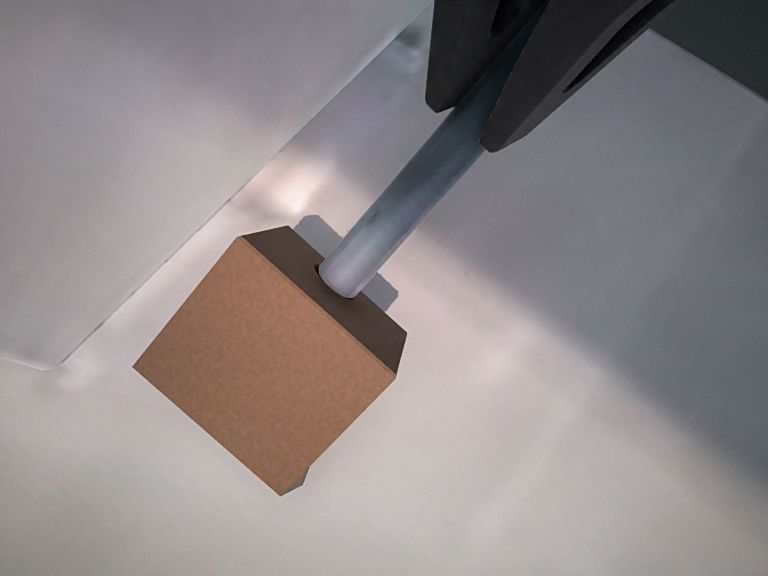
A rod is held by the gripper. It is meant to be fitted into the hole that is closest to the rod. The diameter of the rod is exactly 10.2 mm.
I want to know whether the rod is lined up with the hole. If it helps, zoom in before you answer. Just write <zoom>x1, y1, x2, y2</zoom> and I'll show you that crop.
<zoom>260, 130, 490, 360</zoom>
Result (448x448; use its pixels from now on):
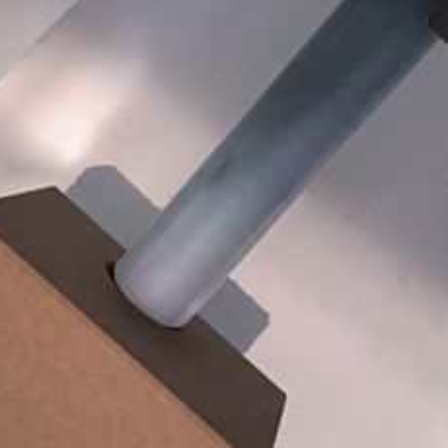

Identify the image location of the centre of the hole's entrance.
(145, 295)

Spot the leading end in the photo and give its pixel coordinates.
(146, 300)

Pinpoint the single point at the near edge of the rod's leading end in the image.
(136, 310)

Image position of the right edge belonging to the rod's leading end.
(180, 330)

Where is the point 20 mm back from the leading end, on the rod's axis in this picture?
(263, 165)

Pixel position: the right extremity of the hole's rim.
(184, 329)

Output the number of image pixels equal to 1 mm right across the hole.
8.5

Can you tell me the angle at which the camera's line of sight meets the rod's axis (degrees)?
73

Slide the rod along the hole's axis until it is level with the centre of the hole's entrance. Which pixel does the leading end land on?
(139, 307)

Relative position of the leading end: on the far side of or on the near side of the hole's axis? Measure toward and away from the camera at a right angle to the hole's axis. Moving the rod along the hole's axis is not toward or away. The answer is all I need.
near side

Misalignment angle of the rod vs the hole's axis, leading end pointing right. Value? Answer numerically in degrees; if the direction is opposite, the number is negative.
0
